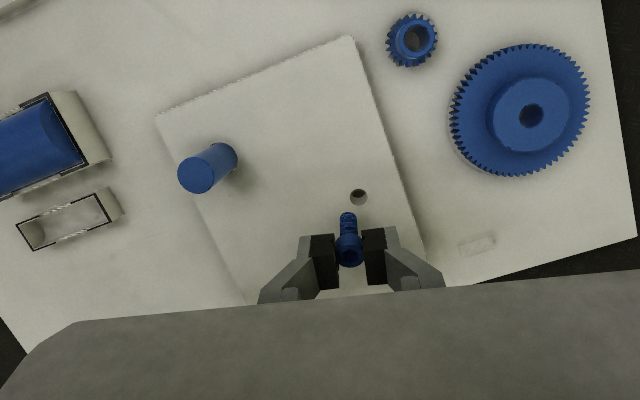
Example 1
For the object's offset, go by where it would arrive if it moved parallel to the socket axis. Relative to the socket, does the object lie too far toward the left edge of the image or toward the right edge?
It lies too far toward the left edge.
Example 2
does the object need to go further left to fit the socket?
no
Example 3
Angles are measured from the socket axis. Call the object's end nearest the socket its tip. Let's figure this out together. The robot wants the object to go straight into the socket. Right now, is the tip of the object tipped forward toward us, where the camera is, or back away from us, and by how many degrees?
Forward toward us, 14 degrees.
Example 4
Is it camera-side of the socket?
No.
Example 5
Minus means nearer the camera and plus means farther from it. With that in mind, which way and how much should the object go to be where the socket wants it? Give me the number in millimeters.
-5 mm
